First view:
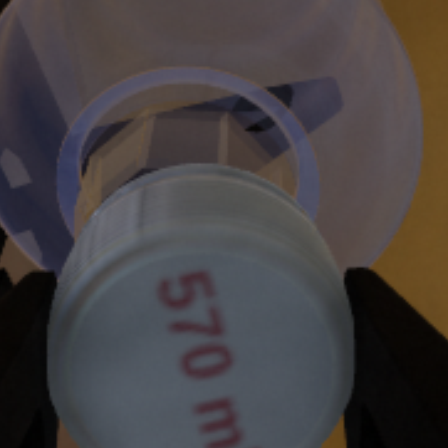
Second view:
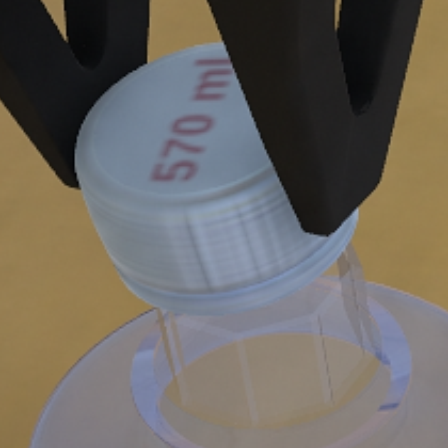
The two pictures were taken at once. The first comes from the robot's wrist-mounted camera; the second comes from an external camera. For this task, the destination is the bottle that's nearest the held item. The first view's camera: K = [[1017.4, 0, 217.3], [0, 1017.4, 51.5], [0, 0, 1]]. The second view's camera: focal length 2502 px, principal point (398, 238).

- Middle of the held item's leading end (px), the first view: (199, 285)
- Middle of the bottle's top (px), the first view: (178, 253)
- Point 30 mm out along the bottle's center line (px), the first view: (159, 420)
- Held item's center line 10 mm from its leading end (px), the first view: (200, 329)
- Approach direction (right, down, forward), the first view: [0.03, -0.35, 0.94]
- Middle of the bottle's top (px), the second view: (254, 268)
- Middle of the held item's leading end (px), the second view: (236, 229)
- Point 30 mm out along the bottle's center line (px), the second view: (218, 75)
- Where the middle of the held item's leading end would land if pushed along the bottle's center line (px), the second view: (241, 255)
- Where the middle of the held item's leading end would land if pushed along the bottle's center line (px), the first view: (201, 266)
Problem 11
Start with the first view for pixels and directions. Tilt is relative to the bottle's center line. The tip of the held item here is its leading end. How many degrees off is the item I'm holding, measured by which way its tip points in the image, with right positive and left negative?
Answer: -2.7°
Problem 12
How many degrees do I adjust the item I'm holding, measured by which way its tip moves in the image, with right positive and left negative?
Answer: 2.7°
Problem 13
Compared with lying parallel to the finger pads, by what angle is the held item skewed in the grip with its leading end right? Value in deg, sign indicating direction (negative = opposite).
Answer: -0.4
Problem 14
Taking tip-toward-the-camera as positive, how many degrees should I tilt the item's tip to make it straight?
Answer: 5.4 degrees
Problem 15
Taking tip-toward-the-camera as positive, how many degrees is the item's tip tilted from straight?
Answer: -5.4 degrees
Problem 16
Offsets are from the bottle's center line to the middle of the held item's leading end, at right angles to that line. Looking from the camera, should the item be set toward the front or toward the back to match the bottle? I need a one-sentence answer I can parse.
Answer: It should be set toward the front.
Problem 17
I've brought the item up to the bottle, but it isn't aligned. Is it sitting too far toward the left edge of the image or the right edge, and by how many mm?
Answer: The right edge, 3 mm
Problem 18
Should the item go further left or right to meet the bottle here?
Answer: left
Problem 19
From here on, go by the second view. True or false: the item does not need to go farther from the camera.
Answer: True
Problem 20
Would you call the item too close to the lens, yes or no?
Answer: No
